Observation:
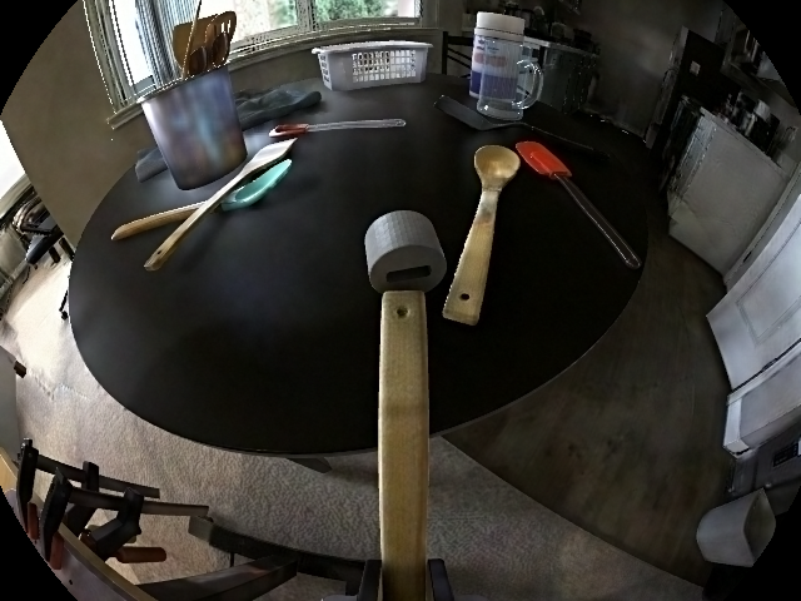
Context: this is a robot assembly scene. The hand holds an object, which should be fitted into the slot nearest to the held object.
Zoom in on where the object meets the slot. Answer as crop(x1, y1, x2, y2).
crop(280, 190, 550, 460)
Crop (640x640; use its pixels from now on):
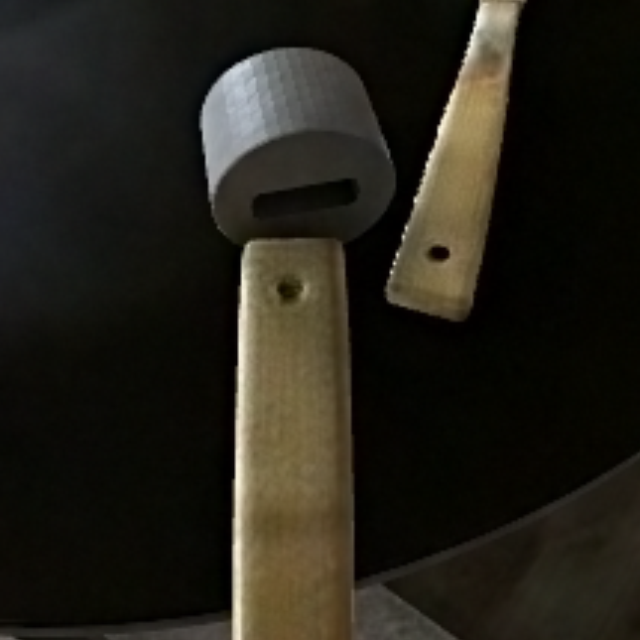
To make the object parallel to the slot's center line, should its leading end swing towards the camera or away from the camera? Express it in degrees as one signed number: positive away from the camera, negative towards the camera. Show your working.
If it were straight, the object would be seen about 52° from end-on
It's seen about 51° from end-on
Its rear end leans 52 - 51 = 1° towards the camera, so its leading end points away from the camera
Answer: -1
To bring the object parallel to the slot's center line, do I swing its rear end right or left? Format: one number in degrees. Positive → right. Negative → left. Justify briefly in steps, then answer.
Leading end at (293, 244)
50 mm back along its center line: (291, 424)
If it were straight, that would be at (331, 421)
The difference has a component of 39.1 px left
At about 4.59 px/mm, that's 39.1 / 4.59 = 8.5 mm
Its rear end leans asin(8.5 / 50) = 10° that way, so its leading end points right
Answer: 10
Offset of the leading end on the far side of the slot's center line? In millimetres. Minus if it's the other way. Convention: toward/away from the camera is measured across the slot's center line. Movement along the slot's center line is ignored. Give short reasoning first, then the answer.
Leading end at (293, 244), slot at (305, 199)
Gap along the axis ≈ 6.6 mm
Pushed straight in, it lands at (288, 225)
Its miss has a component of 21.4 px away from the camera
Scale that way ≈ 2.52 px/mm
Offset = 21.4 / 2.52 = 8.5 mm
Answer: 8.5
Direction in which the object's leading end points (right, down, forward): [0.01, -0.80, 0.61]
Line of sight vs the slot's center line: 49 degrees
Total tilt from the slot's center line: 10 degrees
